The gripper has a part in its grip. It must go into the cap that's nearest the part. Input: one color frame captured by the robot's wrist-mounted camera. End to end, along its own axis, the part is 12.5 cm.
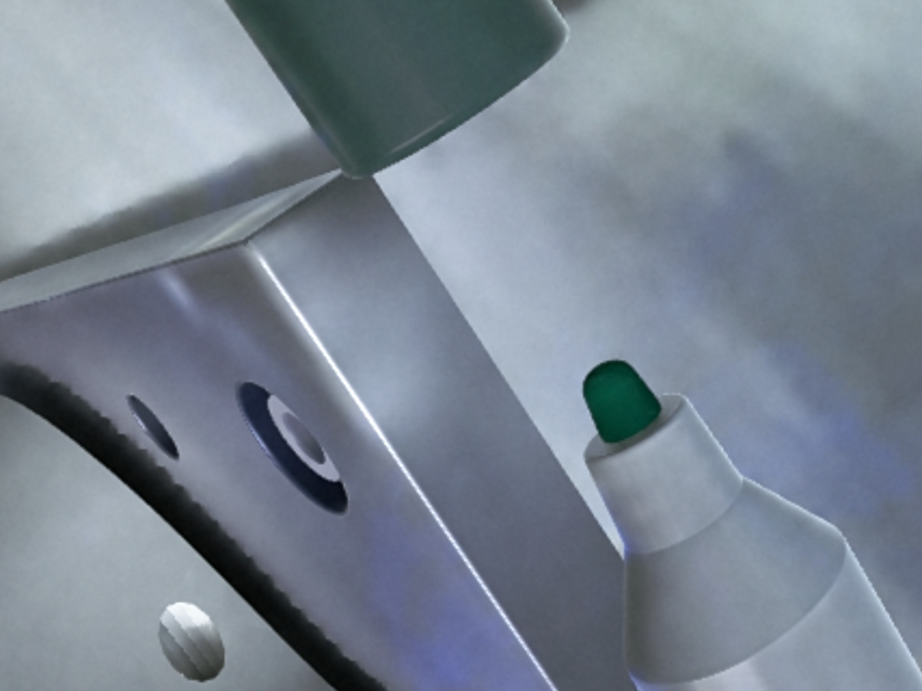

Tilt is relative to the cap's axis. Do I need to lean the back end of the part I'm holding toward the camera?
No.
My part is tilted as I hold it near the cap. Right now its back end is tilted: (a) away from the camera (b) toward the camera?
b
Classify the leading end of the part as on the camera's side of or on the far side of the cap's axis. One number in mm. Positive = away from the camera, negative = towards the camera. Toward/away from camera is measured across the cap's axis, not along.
-10.1
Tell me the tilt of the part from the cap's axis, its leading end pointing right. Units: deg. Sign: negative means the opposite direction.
+3.6
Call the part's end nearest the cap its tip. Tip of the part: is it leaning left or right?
Right.
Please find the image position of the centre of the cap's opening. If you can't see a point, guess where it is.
(460, 106)
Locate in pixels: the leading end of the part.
(599, 366)
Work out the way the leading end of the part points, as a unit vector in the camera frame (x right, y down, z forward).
[-0.49, -0.87, -0.07]
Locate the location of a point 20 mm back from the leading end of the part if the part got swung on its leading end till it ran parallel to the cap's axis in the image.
(774, 628)
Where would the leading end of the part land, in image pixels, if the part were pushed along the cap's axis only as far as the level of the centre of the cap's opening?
(447, 139)
